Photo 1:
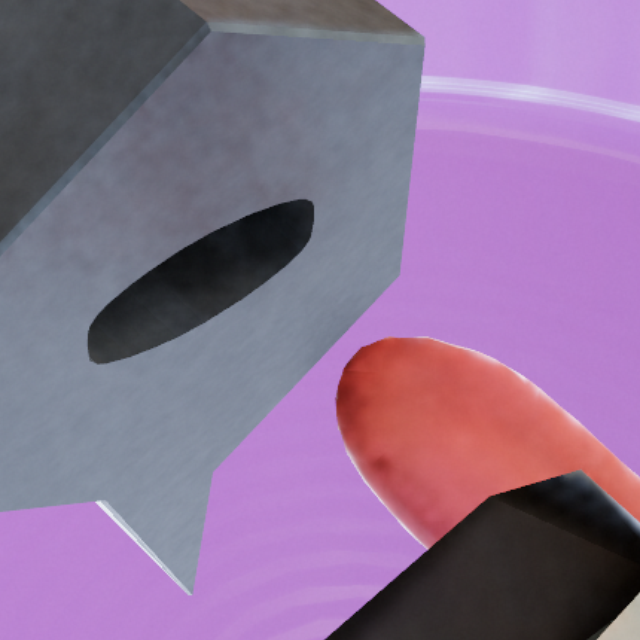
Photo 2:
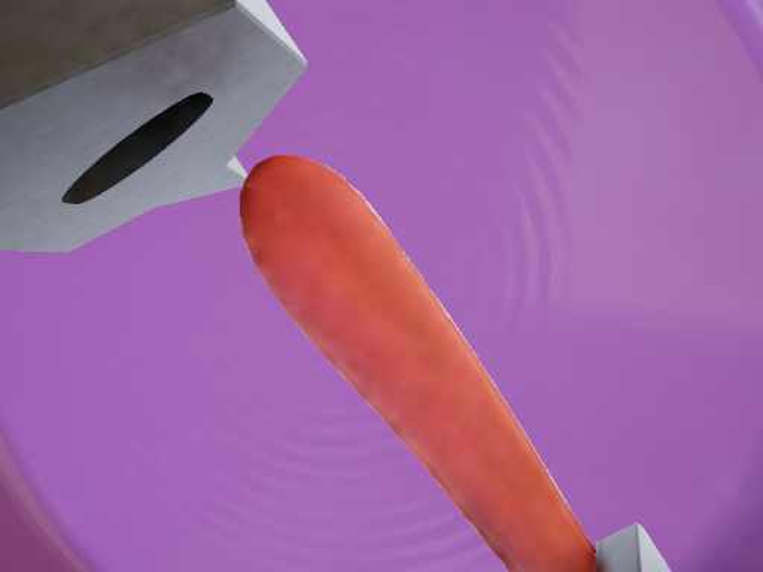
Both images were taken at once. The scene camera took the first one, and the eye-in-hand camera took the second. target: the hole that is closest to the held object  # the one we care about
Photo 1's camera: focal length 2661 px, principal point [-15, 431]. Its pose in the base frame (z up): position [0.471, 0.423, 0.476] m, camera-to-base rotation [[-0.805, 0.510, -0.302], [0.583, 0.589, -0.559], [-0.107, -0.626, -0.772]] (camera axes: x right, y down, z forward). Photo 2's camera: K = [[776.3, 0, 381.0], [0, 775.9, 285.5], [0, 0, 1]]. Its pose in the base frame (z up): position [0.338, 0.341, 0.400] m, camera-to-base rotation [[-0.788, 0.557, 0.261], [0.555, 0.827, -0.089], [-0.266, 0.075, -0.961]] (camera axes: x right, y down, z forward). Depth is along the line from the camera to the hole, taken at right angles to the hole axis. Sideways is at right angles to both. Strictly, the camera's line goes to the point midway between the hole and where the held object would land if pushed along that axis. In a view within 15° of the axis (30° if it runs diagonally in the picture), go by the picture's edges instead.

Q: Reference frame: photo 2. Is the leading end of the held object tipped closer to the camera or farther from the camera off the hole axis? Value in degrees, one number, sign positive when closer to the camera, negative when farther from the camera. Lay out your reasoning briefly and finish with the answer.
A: Leading end at [258, 162]
50 mm back along its center line: [460, 451]
If it were straight, that would be at [458, 461]
The difference has a component of 5.5 px farther from the camera
At about 1.16 px/mm, that's 5.5 / 1.16 = 4.7 mm
Its rear end leans asin(4.7 / 50) = 5° that way, so its leading end points closer to the camera
Answer: 5
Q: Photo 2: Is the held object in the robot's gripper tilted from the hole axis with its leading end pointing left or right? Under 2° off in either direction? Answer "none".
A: none
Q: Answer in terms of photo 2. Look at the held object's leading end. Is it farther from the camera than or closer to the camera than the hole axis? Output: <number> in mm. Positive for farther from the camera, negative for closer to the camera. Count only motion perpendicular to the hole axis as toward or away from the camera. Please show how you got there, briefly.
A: Photo 2: leading end at [258, 162], hole at [137, 150]
Photo 1: leading end at [362, 349], hole at [202, 281]
Let g be the gap along the axis, d the offset away from photo 2's camera, and s the offset to the right in photo 2
s ≈ 13.0 mm
In photo 2 it looks 9.6 mm out along the axis: 0.92 g + 0.38 d - 0.02 s = 9.6
In photo 1 it looks -4.8 mm across the axis (down is positive): 0.76 d - 0.65 s = -4.8
Solving: g = 8.7 mm, d = 4.8 mm
Answer: 4.8
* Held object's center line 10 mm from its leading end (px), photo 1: [438, 423]
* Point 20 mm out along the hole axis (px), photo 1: [357, 418]
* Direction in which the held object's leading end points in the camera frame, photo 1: [-0.58, -0.65, 0.48]
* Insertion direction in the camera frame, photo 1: [-0.58, -0.59, 0.56]
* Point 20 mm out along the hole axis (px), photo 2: [217, 273]
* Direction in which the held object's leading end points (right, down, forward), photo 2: [-0.57, -0.82, -0.01]
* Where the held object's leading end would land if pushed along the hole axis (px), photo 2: [225, 112]
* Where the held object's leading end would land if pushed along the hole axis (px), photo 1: [297, 293]
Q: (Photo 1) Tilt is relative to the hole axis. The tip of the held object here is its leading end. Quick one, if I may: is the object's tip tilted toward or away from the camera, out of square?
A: Toward
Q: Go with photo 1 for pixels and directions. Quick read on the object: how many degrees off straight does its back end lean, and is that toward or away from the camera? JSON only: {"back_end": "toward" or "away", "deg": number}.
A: {"back_end": "away", "deg": 5}
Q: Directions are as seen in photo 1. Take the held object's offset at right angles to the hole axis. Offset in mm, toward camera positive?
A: -13.1 mm
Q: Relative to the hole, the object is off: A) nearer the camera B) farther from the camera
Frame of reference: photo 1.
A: B
